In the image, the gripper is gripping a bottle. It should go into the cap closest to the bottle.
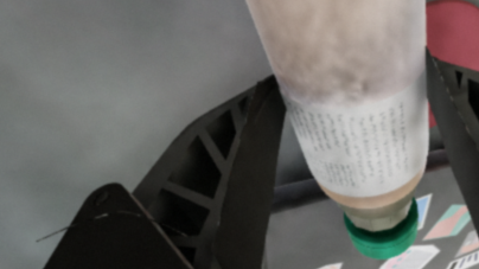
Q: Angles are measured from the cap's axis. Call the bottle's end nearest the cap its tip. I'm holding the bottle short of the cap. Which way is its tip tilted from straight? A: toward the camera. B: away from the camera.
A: B
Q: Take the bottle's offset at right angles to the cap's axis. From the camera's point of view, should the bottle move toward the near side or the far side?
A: Toward the far side.
